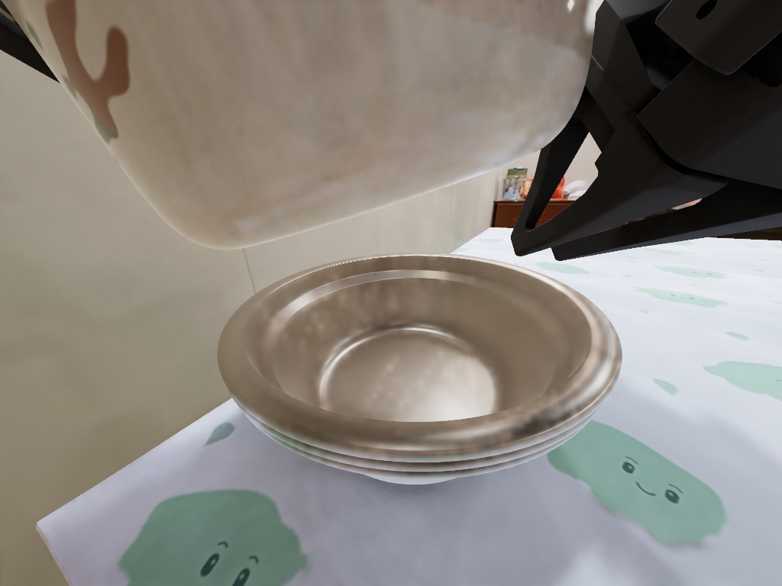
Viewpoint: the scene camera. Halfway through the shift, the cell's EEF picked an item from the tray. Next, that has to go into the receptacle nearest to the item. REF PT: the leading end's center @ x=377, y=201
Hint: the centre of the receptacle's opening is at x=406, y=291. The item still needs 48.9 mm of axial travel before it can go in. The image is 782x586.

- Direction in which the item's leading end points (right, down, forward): [0.28, 0.88, 0.38]
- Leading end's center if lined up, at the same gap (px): x=404, y=199
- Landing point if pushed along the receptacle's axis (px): x=383, y=299
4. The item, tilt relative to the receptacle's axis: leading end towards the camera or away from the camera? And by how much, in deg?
0 degrees
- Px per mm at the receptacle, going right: 1.8
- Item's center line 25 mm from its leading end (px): x=359, y=138
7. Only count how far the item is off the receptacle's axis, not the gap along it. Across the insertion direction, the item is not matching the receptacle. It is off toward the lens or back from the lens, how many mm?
Toward the lens, 9.0 mm.
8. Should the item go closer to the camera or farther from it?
Farther
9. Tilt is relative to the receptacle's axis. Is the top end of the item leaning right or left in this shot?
Left.
